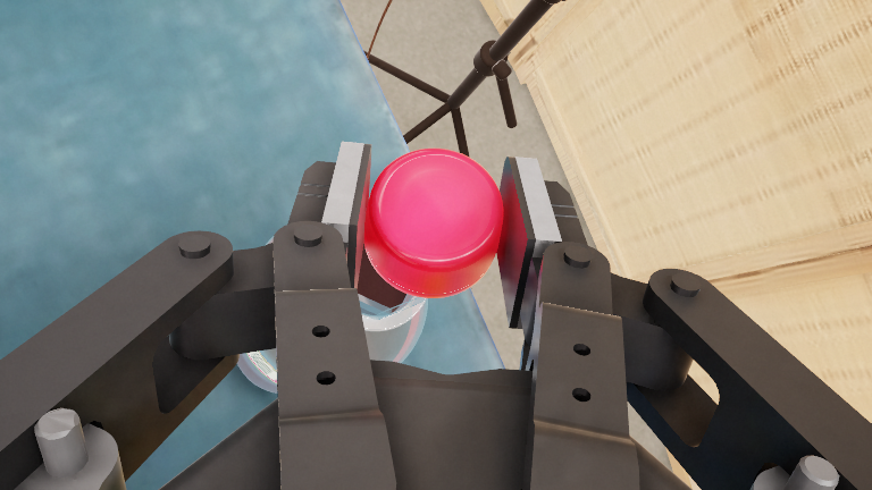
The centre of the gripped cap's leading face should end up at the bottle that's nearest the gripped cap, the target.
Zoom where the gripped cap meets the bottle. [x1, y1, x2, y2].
[290, 130, 520, 360]
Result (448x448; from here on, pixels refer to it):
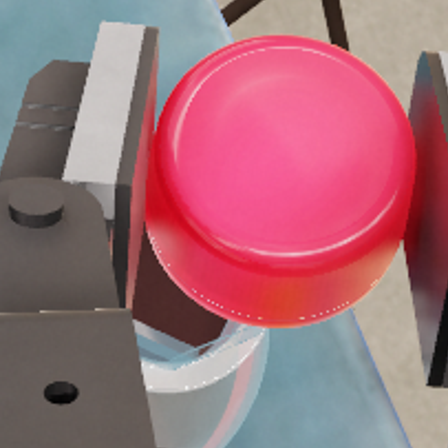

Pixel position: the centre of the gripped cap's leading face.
(274, 204)

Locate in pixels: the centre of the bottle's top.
(196, 254)

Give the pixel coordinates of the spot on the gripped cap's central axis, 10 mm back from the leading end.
(281, 171)

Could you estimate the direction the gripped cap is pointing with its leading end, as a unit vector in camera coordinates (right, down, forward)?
[-0.09, 0.37, 0.92]

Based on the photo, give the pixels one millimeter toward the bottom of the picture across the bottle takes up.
7.8

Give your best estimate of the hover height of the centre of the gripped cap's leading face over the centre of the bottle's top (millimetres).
10.3 mm

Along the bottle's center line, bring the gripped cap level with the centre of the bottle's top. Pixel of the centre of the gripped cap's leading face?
(251, 221)

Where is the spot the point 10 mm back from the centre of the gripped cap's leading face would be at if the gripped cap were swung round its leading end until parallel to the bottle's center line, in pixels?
(299, 186)

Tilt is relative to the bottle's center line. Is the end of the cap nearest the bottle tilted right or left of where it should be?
right

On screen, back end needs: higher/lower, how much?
Lower, 10°

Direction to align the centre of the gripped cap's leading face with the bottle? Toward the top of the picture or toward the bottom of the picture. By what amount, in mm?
down, 4.7 mm

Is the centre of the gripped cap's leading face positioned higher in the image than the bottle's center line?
yes

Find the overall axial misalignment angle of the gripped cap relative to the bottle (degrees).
15 degrees
